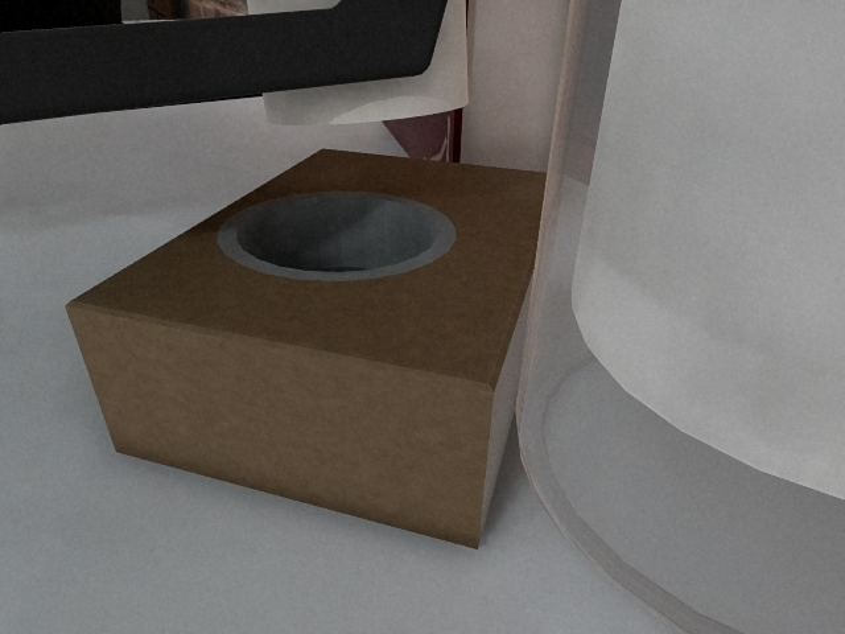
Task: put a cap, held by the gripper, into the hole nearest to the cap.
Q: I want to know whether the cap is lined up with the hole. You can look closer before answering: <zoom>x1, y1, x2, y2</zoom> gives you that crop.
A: <zoom>120, 0, 570, 450</zoom>
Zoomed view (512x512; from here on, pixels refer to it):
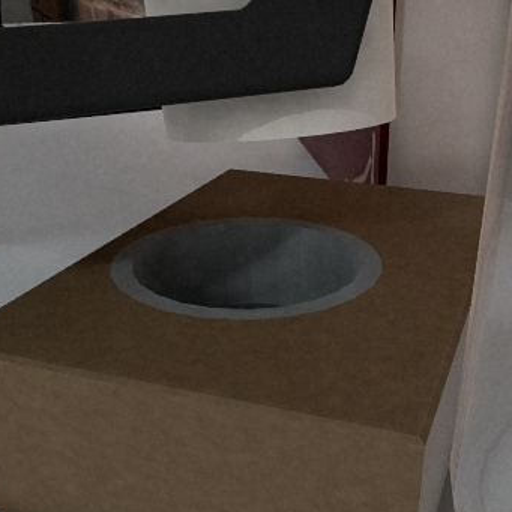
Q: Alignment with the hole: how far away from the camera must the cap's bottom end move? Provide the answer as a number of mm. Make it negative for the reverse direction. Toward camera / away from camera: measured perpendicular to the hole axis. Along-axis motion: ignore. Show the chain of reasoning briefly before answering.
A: Bottom at [281, 125], hole at [248, 260]
Gap along the axis ≈ 20.3 mm
Pushed straight in, it lands at [284, 241]
Its miss has a component of 17.3 px away from the camera
Scale that way ≈ 2.18 px/mm
Offset = 17.3 / 2.18 = 7.9 mm
So: -7.9
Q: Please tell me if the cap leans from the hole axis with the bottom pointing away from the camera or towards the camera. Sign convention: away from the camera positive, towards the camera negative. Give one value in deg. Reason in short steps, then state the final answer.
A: If it were straight, the cap would be seen about 78° from end-on
It's seen about 84° from end-on
Its top leans 84 - 78 = 6° away from the camera, so its bottom points towards the camera
So: -6
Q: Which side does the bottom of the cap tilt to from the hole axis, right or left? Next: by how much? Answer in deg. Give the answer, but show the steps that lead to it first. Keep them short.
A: Bottom at [281, 125]
10 mm back along its center line: [273, 59]
If it were straight, that would be at [279, 60]
The difference has a component of 5.2 px left
At about 6.34 px/mm, that's 5.2 / 6.34 = 0.8 mm
Its top leans asin(0.8 / 10) = 5° that way, so its bottom points right
So: right, 5°
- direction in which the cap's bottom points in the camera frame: [0.08, 0.90, 0.43]
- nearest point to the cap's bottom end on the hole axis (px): [240, 137]
